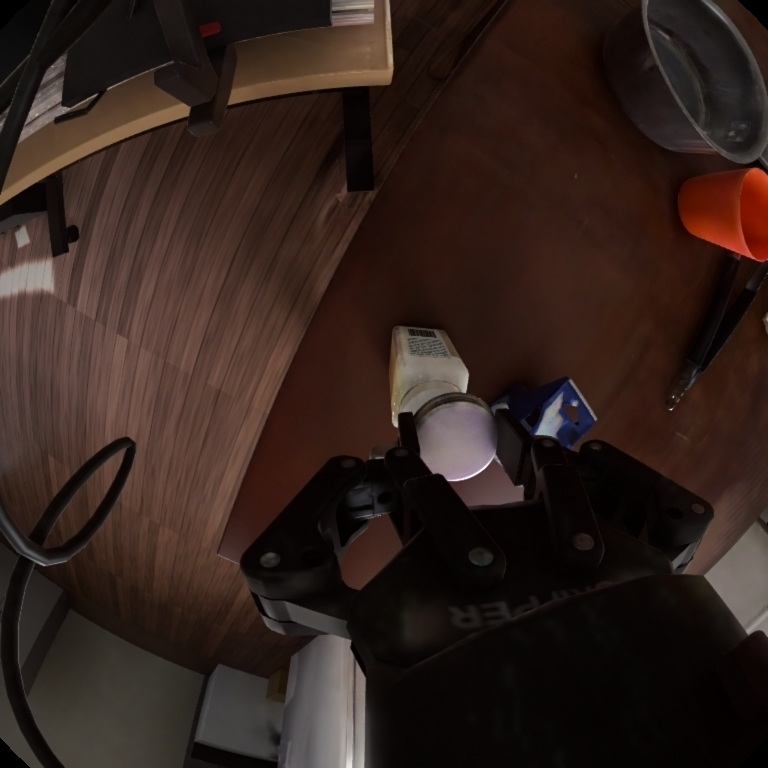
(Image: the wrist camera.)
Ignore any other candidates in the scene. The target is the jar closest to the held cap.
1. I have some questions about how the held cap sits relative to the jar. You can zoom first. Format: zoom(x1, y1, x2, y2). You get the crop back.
zoom(330, 390, 520, 580)
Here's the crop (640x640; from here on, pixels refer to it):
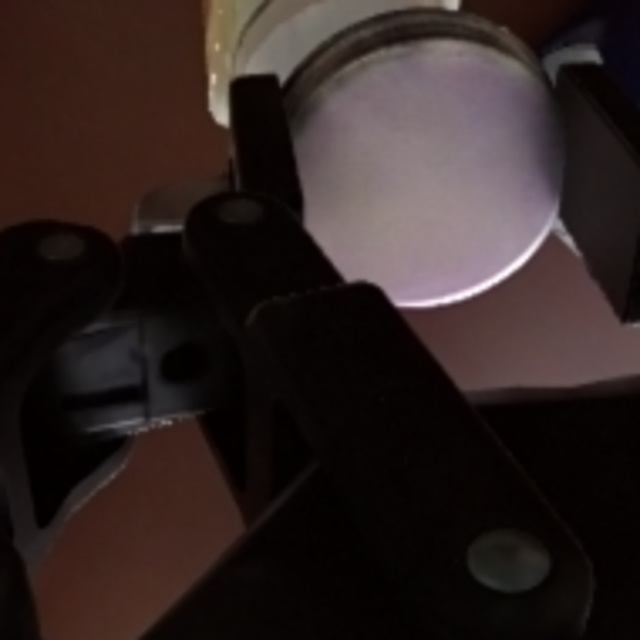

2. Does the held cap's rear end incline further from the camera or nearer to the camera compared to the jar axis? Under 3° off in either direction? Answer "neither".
nearer

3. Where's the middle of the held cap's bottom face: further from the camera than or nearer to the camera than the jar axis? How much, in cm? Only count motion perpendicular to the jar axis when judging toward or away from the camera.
nearer, 0.05 cm

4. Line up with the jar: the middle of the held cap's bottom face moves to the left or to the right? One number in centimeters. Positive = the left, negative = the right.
0.60

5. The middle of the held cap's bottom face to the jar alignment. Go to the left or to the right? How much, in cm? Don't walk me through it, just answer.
left, 0.60 cm

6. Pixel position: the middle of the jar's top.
(358, 104)

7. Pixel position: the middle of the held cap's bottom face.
(413, 148)

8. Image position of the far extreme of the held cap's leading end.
(448, 268)

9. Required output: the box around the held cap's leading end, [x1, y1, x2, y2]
[260, 6, 559, 275]

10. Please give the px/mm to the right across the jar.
6.3

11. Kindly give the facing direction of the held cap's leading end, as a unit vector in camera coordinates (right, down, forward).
[-0.01, -0.33, 0.94]

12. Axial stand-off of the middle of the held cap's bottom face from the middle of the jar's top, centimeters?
1.66 cm

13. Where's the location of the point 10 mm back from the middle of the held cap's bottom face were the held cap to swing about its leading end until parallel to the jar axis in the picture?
(426, 187)

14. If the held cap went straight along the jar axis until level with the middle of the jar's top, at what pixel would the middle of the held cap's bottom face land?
(393, 90)
